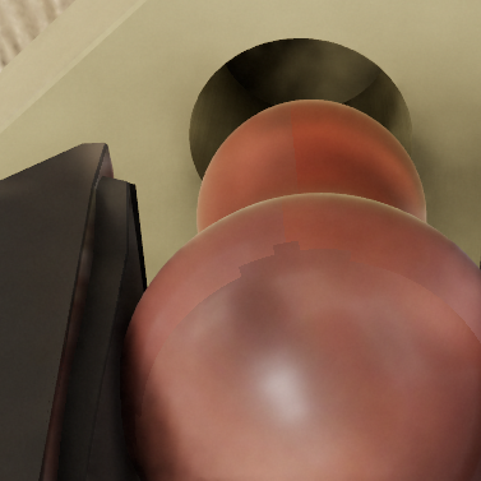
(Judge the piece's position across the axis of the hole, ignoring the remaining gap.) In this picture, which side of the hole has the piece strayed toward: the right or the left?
It has strayed toward the right.
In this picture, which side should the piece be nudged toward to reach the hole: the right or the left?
It should be nudged toward the left.
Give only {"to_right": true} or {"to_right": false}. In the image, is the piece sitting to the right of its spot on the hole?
{"to_right": true}
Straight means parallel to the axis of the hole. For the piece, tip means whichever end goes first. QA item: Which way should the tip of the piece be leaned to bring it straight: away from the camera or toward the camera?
The tip should be leaned 16.0° toward the camera.
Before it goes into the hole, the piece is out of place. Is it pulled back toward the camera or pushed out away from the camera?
Pushed out
